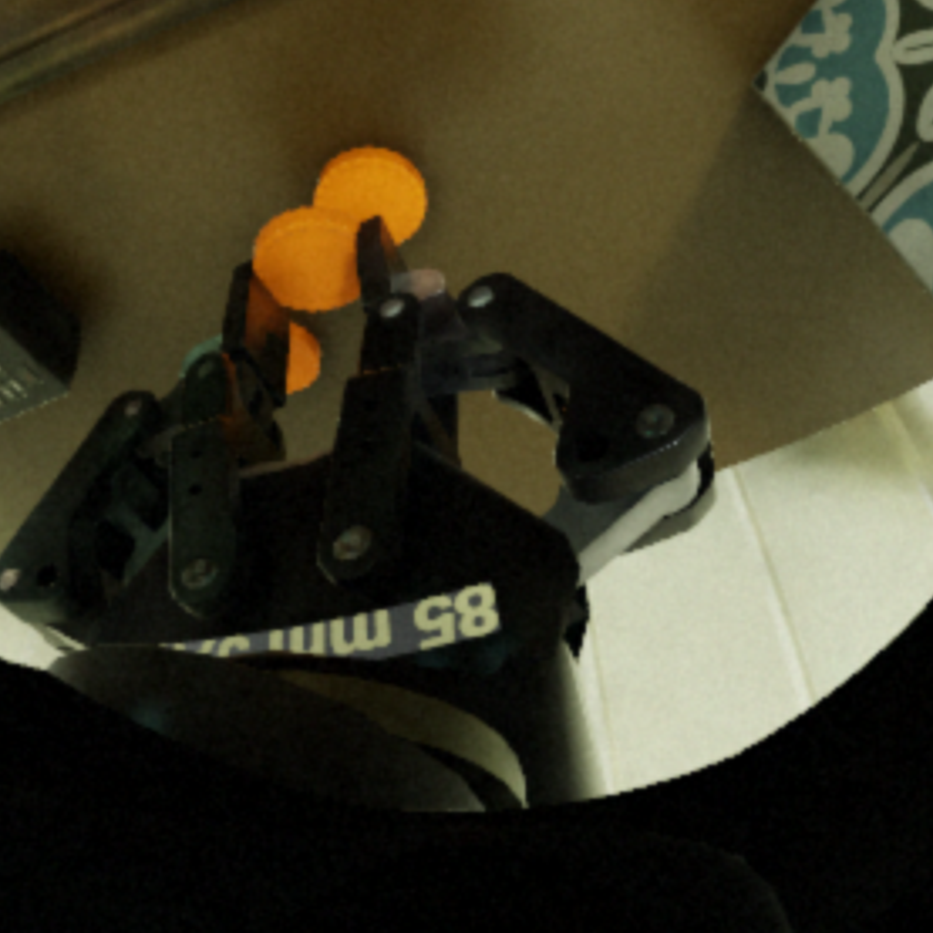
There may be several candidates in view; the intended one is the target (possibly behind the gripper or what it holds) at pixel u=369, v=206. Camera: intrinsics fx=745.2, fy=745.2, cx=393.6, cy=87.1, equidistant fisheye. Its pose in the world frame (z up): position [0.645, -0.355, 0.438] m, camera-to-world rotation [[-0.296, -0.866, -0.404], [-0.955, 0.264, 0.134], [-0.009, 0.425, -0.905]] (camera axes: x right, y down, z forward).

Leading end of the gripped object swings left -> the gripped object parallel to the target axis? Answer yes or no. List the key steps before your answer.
Leading end at (314, 252)
10 mm back along its center line: (315, 278)
If it were straight, that would be at (310, 276)
The difference has a component of 5.4 px right
At about 3.95 px/mm, that's 5.4 / 3.95 = 1.4 mm
Its rear end leans asin(1.4 / 10) = 8° that way, so its leading end points left
Final answer: No
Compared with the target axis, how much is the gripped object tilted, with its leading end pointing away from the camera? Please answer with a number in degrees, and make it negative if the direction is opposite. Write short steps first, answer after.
Leading end at (314, 252)
10 mm back along its center line: (315, 278)
If it were straight, that would be at (310, 276)
The difference has a component of 1.8 px away from the camera
At about 2.99 px/mm, that's 1.8 / 2.99 = 0.6 mm
Its rear end leans asin(0.6 / 10) = 3° that way, so its leading end points towards the camera
Final answer: -3
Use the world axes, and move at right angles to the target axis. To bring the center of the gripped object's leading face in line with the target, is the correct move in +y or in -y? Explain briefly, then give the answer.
Move right ≈ 13.6 mm, along [-0.41, -0.91, 0.00]
Move away from the camera ≈ -2.4 mm, along [-0.91, 0.41, 0.00]
y: 13.6 × -0.91 + -2.4 × 0.41 = -13.4 mm
Final answer: -y
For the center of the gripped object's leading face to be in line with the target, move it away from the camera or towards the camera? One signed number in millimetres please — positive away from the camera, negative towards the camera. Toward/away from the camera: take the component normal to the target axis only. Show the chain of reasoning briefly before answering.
Leading end at (314, 252), target at (369, 206)
Gap along the axis ≈ 21.0 mm
Pushed straight on, it lands at (321, 207)
Its miss has a component of 6.9 px away from the camera
Scale that way ≈ 2.86 px/mm
Offset = 6.9 / 2.86 = 2.4 mm
Final answer: -2.4
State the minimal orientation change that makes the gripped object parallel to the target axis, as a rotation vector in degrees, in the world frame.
[-6, 6, 0]
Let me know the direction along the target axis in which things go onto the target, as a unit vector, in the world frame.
[0.00, 0.00, -1.00]
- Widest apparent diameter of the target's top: 112 px
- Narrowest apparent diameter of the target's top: 92 px
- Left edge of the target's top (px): (313, 199)
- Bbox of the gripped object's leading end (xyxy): [254, 205, 374, 294]
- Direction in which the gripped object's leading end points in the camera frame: [-0.12, -0.49, 0.86]
